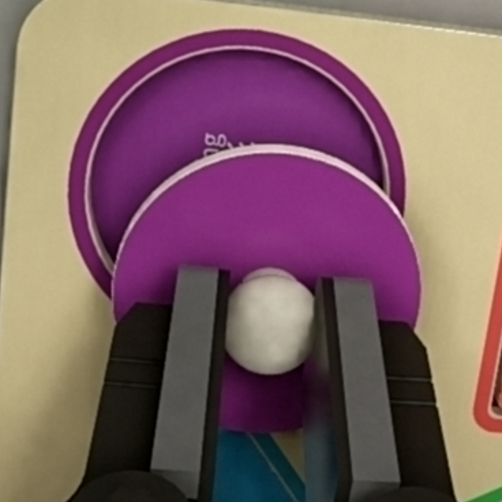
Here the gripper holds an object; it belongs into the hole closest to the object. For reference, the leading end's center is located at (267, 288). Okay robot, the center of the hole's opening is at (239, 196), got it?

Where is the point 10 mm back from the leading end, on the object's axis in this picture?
(270, 321)

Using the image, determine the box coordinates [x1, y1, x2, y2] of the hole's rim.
[87, 48, 384, 332]

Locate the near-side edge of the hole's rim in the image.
(223, 48)

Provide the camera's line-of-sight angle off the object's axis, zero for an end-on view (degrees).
25

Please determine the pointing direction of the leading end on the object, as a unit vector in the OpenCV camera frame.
[-0.10, -0.31, 0.94]

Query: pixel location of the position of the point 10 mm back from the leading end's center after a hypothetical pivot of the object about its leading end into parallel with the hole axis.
(271, 316)

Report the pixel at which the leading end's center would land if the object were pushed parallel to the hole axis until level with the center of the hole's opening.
(264, 263)

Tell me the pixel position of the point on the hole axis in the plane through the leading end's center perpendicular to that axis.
(241, 217)

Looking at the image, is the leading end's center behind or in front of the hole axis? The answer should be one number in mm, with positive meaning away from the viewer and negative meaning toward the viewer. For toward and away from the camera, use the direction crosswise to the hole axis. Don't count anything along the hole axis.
+10.7

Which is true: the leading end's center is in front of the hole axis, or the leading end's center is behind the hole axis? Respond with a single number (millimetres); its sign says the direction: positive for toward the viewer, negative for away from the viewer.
-10.7

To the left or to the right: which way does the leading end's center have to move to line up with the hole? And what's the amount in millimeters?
2.6 mm left

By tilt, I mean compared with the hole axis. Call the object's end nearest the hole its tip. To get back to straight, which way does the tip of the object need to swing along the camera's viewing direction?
Away from the camera

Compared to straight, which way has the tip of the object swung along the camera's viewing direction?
Toward the camera
